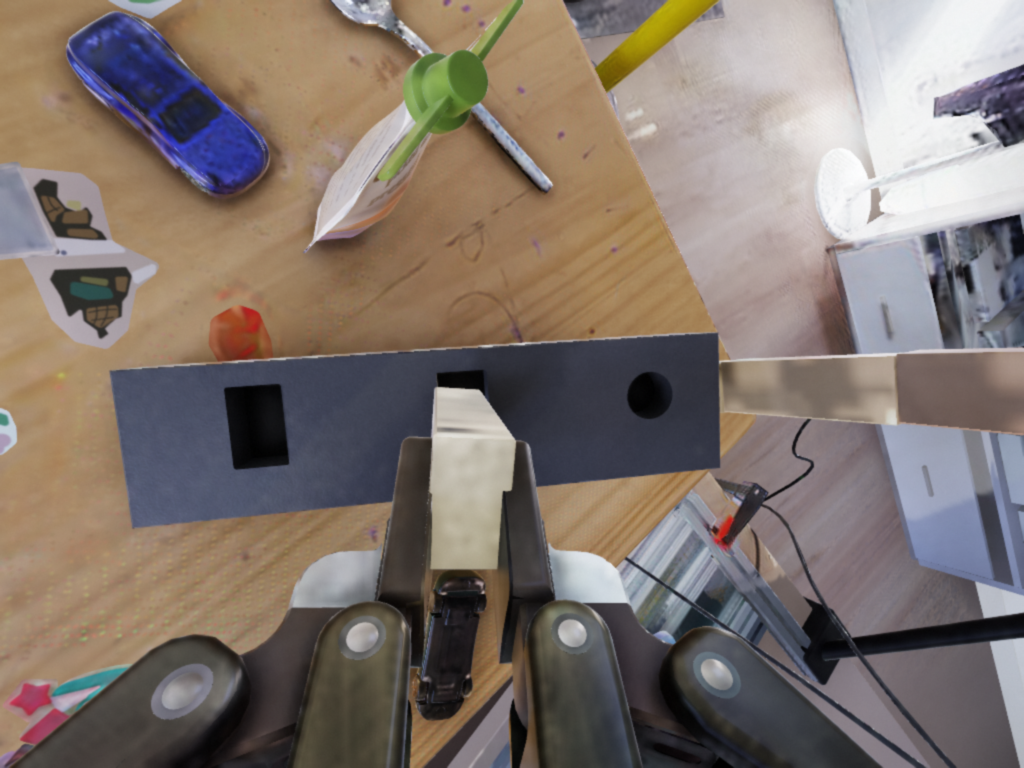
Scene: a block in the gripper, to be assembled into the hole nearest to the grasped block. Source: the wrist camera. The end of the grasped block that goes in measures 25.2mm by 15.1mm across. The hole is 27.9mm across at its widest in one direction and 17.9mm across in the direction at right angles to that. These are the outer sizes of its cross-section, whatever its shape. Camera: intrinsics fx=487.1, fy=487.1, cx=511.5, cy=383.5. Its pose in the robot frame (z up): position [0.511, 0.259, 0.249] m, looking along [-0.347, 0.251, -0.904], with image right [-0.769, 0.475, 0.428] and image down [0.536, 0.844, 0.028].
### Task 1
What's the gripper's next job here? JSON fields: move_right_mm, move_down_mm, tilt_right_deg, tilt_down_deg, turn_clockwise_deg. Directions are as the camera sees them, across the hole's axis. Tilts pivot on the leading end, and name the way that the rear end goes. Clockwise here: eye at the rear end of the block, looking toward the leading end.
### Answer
{"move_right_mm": 3.6, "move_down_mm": -3.3, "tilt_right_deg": -1, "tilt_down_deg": -1, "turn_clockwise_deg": -8}
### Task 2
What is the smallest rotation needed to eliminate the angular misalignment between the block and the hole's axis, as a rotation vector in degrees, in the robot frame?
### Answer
[2, 0, 0]
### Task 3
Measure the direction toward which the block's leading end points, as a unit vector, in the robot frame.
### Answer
[-0.29, 0.07, -0.96]
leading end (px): (455, 425)
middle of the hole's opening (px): (464, 410)
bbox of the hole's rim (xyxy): [436, 369, 491, 451]
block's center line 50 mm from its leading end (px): (463, 468)
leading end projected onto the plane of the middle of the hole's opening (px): (454, 419)
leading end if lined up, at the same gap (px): (465, 415)
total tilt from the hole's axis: 2°
